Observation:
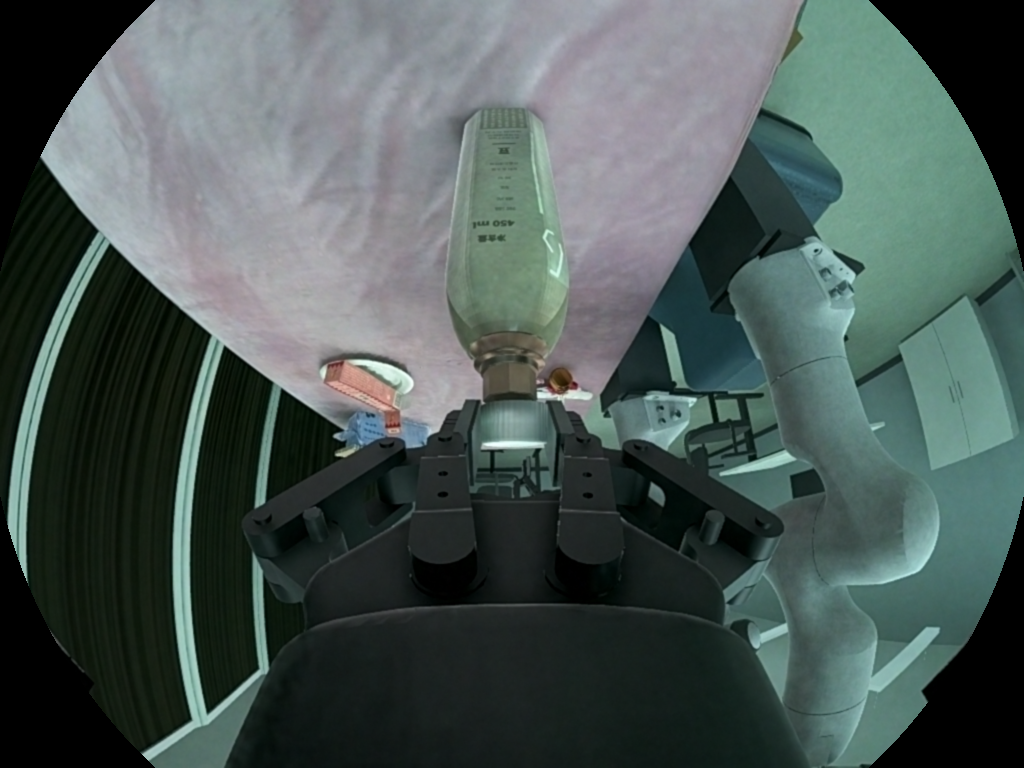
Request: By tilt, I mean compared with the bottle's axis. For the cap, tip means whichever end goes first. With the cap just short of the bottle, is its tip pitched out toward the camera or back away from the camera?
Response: Out toward the camera

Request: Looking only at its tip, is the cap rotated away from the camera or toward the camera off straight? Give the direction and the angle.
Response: Toward the camera, 8.7°

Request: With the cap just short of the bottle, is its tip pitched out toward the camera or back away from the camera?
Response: Out toward the camera

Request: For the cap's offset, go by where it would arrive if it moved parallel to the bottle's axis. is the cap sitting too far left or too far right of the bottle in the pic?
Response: too far right

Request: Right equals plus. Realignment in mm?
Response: -1.7 mm
